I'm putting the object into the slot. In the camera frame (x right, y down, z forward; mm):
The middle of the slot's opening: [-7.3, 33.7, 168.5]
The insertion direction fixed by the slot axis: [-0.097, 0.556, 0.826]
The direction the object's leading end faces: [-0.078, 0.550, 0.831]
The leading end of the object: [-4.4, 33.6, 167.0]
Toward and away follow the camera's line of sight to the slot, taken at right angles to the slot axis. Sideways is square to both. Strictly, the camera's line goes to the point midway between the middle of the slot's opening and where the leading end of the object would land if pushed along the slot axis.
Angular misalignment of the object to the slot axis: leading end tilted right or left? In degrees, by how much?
Right, 1 degree
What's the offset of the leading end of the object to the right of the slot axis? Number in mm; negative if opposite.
2.8
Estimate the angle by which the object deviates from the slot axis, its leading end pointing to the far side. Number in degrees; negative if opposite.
1
